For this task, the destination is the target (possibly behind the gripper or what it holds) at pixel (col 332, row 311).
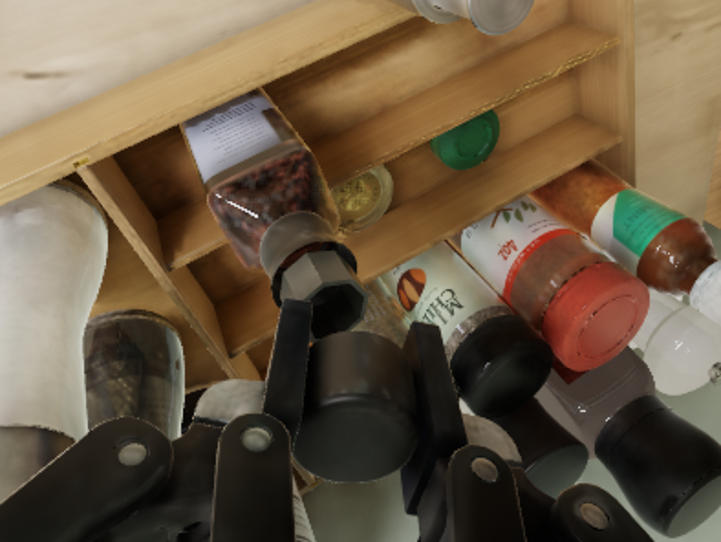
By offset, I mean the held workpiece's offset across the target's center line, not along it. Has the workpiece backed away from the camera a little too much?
No
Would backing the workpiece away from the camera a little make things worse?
No
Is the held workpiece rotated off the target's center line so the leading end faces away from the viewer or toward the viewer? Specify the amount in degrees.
9° away
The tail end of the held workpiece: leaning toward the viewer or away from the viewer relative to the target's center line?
Toward
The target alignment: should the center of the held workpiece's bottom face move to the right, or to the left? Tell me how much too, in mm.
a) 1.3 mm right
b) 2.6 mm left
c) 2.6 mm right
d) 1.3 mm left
c
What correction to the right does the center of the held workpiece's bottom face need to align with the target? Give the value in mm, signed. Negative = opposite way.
2.6
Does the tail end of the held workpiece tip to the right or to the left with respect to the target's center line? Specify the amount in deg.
21° left
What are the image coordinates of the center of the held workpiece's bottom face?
(354, 374)
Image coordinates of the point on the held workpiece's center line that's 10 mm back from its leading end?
(353, 410)
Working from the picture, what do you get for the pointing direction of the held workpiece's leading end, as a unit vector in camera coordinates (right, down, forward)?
[-0.03, -0.46, 0.89]
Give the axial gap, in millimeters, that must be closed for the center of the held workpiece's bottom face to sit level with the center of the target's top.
24.8 mm
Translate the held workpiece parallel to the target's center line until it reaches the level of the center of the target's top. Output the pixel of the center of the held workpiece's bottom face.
(318, 307)
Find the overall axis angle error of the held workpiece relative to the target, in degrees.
23
